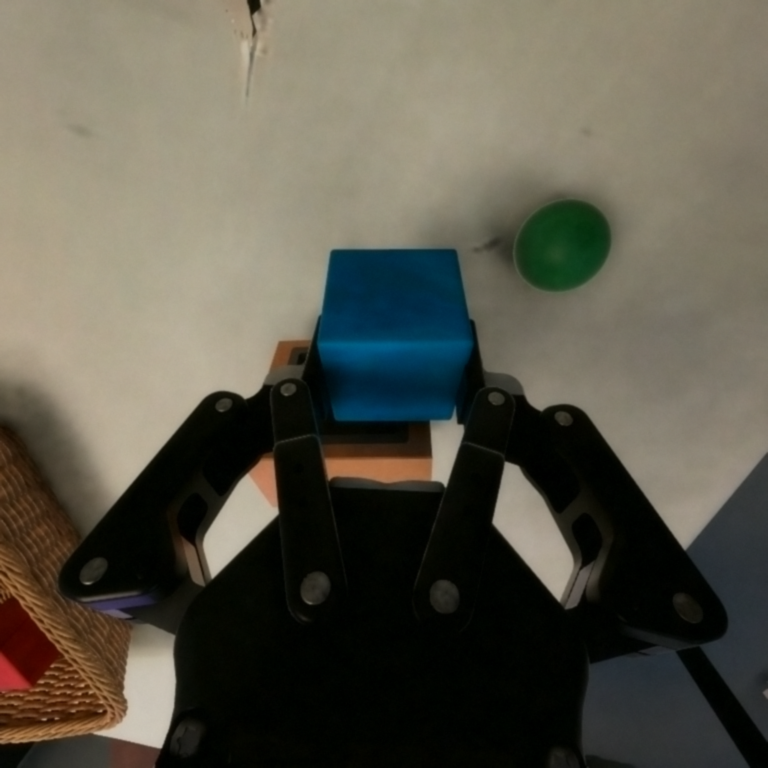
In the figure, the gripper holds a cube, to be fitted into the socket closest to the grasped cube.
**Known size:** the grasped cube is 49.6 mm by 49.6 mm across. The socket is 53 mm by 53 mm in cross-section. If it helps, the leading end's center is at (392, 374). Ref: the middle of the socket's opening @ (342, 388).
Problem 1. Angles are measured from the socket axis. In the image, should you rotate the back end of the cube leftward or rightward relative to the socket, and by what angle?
Leftward, 2.8°

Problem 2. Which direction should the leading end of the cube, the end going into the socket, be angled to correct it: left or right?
right
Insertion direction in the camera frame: [0.07, 0.66, 0.74]

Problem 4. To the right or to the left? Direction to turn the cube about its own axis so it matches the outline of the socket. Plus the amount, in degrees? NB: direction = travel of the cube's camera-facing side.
1.3° left

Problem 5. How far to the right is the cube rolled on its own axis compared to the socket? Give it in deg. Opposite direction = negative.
+1.3
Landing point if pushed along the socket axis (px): (393, 387)
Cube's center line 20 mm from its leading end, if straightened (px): (389, 342)

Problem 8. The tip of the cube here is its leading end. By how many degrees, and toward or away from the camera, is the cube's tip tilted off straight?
7.2 degrees, away from the camera.

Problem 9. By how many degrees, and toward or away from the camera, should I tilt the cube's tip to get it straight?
7.2 degrees, toward the camera.
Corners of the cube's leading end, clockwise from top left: (342, 335), (441, 335), (451, 421), (334, 421)

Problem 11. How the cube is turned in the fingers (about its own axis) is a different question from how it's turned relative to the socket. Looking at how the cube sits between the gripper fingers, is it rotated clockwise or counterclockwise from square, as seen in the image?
Counterclockwise

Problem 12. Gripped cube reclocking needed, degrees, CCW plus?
-3.1°
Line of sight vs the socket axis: 42.2°
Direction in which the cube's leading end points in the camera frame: [0.01, 0.57, 0.82]

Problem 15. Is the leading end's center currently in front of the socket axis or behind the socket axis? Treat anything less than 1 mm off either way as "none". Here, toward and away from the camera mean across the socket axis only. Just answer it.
In front
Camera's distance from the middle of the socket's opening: 17.8 cm
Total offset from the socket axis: 25 mm
